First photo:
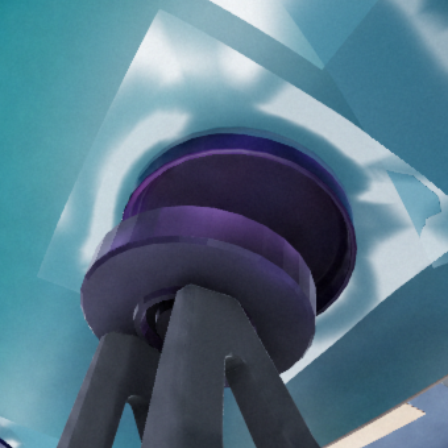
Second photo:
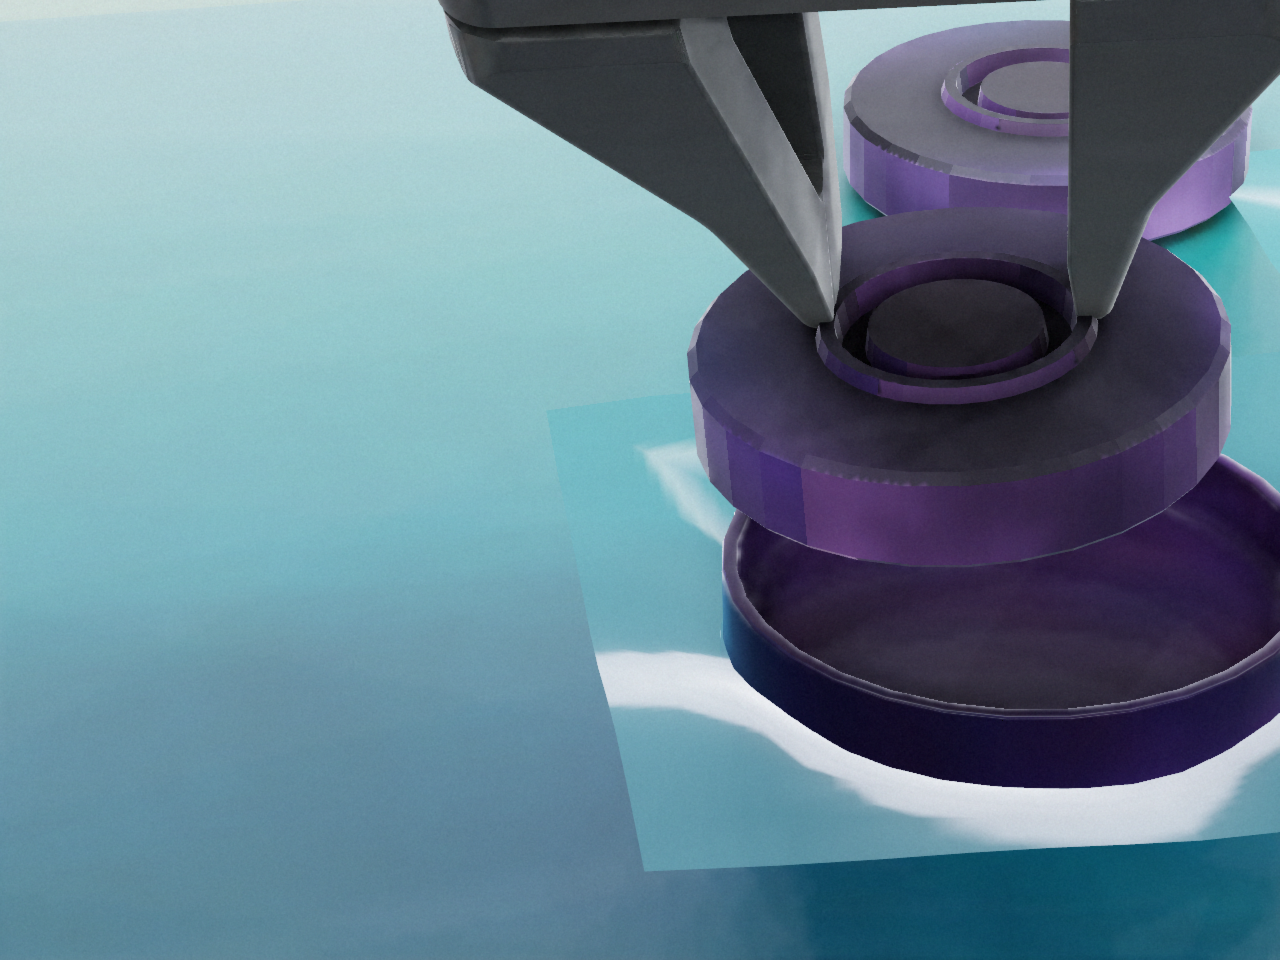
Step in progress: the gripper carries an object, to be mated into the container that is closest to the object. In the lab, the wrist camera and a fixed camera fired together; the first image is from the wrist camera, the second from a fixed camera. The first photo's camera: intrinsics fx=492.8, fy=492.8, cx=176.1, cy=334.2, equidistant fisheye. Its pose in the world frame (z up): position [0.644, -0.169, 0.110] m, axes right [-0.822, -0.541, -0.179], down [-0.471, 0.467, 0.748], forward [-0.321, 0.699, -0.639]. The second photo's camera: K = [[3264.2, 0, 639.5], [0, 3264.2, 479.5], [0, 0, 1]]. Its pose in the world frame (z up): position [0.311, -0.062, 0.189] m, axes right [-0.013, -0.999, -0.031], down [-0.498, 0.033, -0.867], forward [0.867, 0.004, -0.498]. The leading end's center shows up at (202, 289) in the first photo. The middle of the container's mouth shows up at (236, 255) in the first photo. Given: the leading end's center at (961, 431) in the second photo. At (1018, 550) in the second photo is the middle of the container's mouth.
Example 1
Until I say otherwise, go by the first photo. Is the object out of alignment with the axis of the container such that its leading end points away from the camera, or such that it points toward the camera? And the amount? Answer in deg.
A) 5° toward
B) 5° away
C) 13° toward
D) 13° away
A
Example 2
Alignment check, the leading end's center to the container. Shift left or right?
right
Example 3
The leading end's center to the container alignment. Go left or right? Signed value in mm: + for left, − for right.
-7.0
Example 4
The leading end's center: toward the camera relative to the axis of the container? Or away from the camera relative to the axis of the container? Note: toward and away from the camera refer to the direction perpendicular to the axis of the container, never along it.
away
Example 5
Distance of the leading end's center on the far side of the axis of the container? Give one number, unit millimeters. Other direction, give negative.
2.6
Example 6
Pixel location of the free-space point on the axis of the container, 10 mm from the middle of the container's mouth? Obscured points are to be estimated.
(232, 281)
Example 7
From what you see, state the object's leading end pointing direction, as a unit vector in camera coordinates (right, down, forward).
[0.18, -0.80, 0.57]
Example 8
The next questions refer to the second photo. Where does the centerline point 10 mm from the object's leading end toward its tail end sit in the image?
(957, 347)
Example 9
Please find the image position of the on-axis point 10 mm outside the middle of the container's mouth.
(1021, 466)
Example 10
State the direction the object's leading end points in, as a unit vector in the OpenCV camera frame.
[0.10, 0.84, 0.53]
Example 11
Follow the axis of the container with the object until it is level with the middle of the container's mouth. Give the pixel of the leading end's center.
(959, 528)
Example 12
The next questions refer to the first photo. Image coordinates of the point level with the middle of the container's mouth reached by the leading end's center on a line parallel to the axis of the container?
(208, 258)
